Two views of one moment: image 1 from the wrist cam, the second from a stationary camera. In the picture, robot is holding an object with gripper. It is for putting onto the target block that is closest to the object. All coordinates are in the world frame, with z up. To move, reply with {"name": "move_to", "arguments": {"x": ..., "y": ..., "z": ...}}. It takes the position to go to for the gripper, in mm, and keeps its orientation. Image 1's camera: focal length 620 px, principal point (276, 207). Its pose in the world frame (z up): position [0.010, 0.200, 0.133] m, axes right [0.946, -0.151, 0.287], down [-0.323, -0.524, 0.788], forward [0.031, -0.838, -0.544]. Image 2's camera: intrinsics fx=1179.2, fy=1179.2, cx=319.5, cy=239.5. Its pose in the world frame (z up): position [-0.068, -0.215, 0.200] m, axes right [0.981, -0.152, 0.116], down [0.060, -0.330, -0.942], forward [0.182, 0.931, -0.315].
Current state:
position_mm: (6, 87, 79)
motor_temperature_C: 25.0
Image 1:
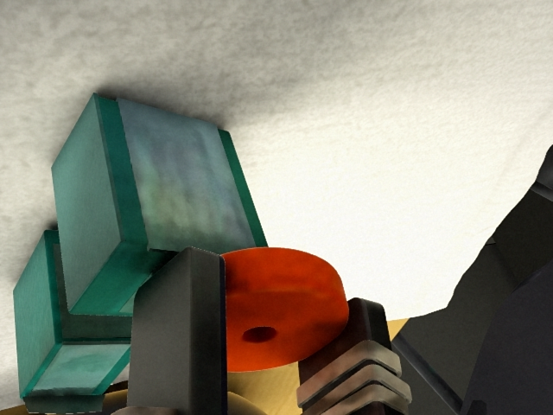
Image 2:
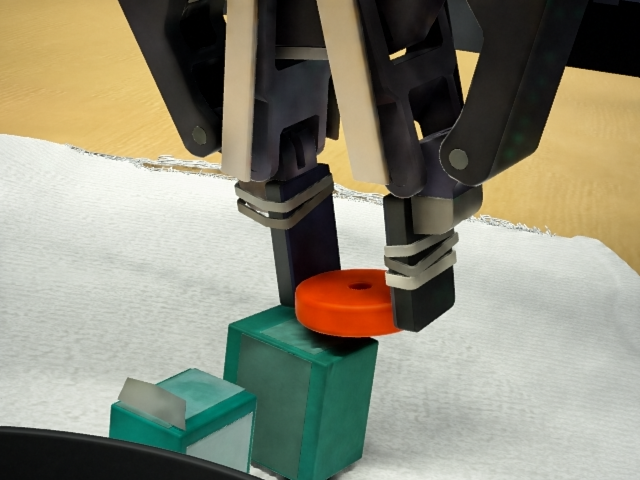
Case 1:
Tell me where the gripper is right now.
(6, 87, 79)
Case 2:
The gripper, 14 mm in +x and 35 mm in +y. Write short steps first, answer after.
Now at (6, 87, 79)
Move by (14, 35, 0)
x: 6 + 14 = 20
y: 87 + 35 = 122
z: 79 + 0 = 79
Final answer: {"name": "move_to", "arguments": {"x": 20, "y": 122, "z": 79}}
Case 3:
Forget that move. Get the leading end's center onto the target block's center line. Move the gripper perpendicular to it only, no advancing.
{"name": "move_to", "arguments": {"x": -9, "y": 90, "z": 79}}
